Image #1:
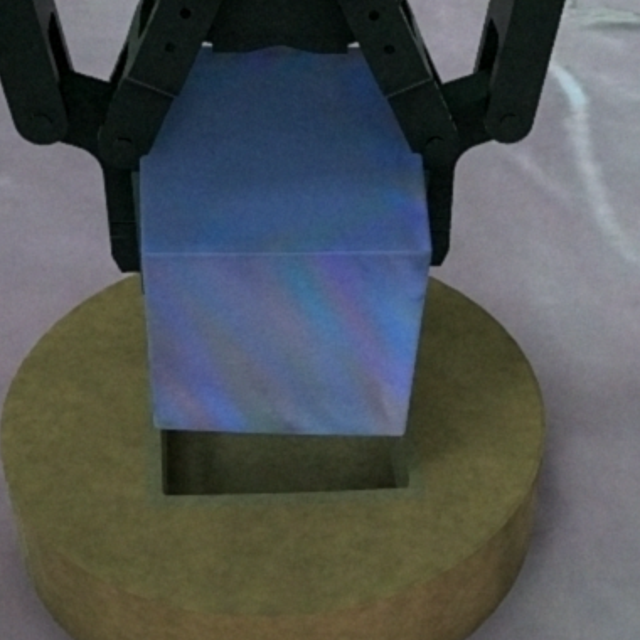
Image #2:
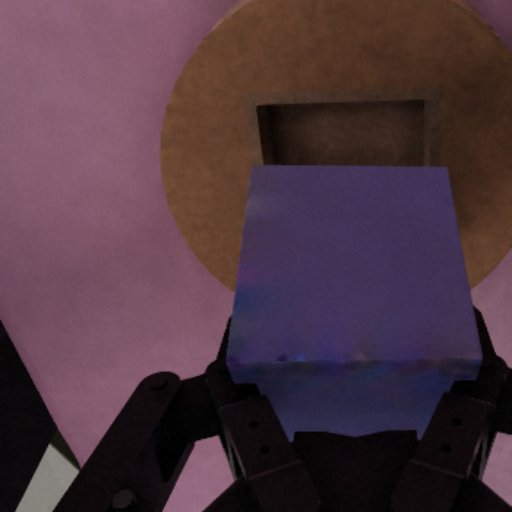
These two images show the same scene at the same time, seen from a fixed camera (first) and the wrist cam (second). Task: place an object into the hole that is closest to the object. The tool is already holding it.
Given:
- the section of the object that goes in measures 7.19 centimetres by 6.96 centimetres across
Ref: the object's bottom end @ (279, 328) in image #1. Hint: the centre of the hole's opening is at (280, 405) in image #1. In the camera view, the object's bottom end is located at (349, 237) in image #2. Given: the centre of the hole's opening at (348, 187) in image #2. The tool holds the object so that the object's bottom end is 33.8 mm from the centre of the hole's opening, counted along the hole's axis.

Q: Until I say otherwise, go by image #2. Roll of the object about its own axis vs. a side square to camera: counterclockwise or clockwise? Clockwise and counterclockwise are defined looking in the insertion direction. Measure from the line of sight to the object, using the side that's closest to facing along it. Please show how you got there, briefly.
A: Across its leading end, its midline runs from (260, 236) to (439, 237)
Square to the camera, that would run from (261, 239) to (439, 235)
So it's rolled about 2° clockwise
Answer: clockwise

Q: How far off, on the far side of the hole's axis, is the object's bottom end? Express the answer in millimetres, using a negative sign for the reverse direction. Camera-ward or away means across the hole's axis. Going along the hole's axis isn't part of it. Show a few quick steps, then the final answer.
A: Image #2: leading end at (349, 237), hole at (348, 187)
Image #1: leading end at (279, 328), hole at (280, 405)
Let g be the gap along the axis, d the offset away from image #2's camera, and s the offset to the right in image #2
s ≈ 0.6 mm
In image #2 it looks 18.9 mm out along the axis: 0.45 g + 0.89 d = 18.9
In image #1 it looks 21.9 mm out along the axis: 0.73 g - 0.68 d - 0.01 s = 21.9
Solving: g = 33.8 mm, d = 4.1 mm
Answer: 4.1

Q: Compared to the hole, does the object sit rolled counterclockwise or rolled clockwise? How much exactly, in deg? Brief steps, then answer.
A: Across its leading end, its midline runs from (260, 236) to (439, 237)
Matched to the hole, that would run from (261, 239) to (439, 234)
So it's rolled about 3° clockwise
Answer: clockwise, 3°

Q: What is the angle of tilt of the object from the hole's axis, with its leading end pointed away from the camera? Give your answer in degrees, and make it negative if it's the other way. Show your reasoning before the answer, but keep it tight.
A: If it were straight, the object would be seen about 32° from end-on
It's seen about 47° from end-on
Its back end leans 47 - 32 = 15° farther from the camera, so its leading end points closer to the camera
Answer: -15
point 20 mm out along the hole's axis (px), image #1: (278, 355)
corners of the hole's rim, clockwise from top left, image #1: (161, 330), (387, 323), (409, 487), (155, 500)
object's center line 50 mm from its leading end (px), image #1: (279, 216)
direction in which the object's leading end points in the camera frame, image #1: [-0.15, 0.54, 0.83]
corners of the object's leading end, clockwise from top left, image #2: (250, 163), (455, 164), (426, 295), (268, 293)
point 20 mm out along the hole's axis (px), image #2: (348, 210)
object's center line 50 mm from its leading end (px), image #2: (351, 346)
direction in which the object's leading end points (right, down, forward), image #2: [0.01, -0.80, 0.60]
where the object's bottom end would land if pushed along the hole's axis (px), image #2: (350, 196)
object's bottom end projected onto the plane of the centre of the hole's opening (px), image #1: (282, 414)
